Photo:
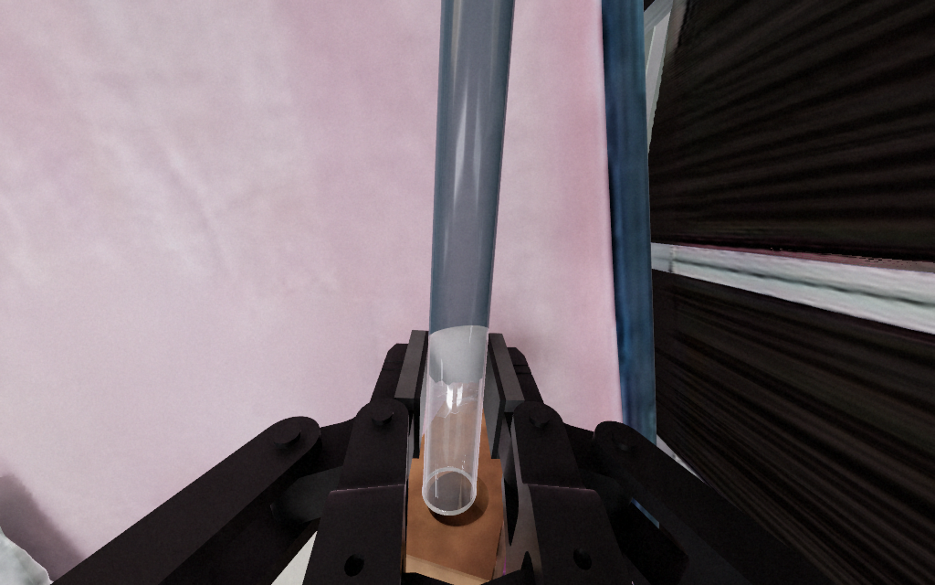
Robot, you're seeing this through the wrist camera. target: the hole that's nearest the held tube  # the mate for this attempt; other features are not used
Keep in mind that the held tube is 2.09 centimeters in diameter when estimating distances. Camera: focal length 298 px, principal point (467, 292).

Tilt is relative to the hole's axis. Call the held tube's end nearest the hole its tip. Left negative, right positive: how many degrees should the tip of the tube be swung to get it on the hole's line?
5°
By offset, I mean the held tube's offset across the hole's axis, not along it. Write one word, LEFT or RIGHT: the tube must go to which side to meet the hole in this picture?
RIGHT
